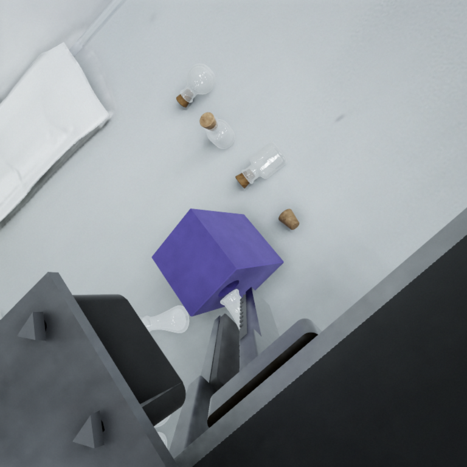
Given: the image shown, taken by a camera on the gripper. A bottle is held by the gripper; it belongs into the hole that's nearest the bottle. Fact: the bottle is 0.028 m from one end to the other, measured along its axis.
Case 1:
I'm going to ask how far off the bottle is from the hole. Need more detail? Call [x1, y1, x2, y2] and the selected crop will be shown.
[170, 240, 270, 340]
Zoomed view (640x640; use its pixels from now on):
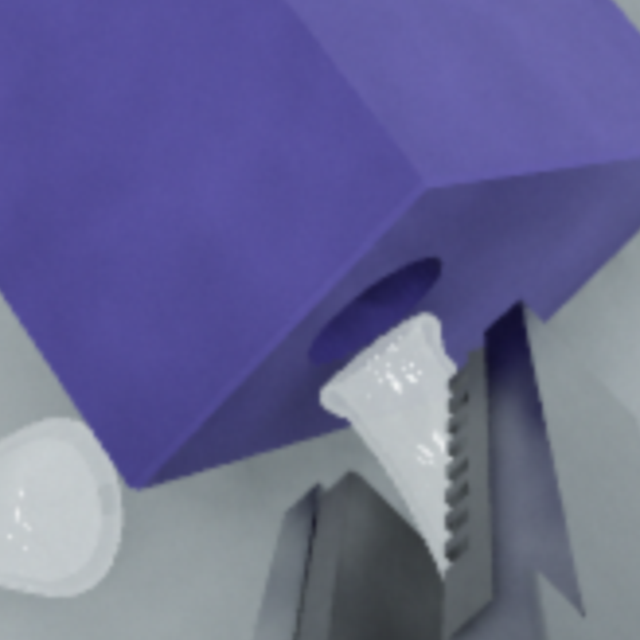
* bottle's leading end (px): (372, 351)
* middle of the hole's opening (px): (374, 311)
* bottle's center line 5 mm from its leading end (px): (413, 407)
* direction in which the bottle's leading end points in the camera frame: [-0.60, -0.76, 0.26]
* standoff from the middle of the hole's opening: 1 mm
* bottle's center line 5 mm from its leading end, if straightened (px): (412, 406)
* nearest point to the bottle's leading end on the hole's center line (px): (386, 326)
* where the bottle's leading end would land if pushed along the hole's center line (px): (361, 336)

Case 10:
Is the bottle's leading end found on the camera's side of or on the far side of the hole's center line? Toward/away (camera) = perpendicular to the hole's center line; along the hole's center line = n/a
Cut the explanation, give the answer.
far side

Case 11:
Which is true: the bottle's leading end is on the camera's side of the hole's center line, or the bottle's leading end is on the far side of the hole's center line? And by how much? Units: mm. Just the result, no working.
far side, 3 mm

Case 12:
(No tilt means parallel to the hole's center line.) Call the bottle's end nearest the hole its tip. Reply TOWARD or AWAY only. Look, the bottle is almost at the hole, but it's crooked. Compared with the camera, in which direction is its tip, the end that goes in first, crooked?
TOWARD

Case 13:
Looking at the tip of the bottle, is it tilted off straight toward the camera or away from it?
Toward

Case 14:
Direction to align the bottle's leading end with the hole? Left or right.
right

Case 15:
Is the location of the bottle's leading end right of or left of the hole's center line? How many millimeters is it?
left, 2 mm
